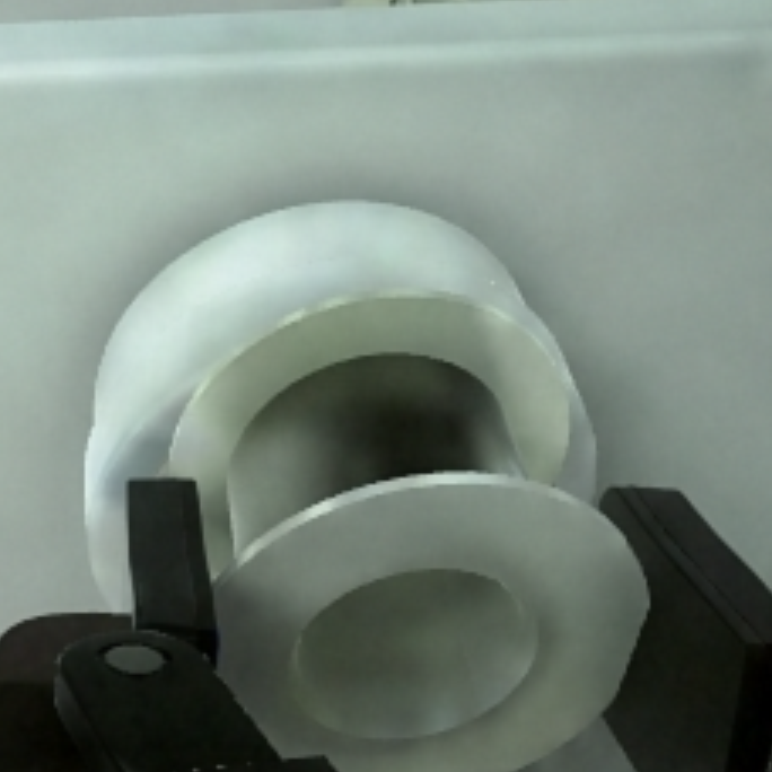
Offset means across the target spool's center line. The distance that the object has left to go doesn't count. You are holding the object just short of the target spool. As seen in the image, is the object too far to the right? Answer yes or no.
Yes
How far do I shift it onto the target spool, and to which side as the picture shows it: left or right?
4.5 mm to the left
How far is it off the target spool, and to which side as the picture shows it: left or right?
4.5 mm to the right
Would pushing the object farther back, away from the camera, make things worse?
No
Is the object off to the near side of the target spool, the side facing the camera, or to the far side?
near
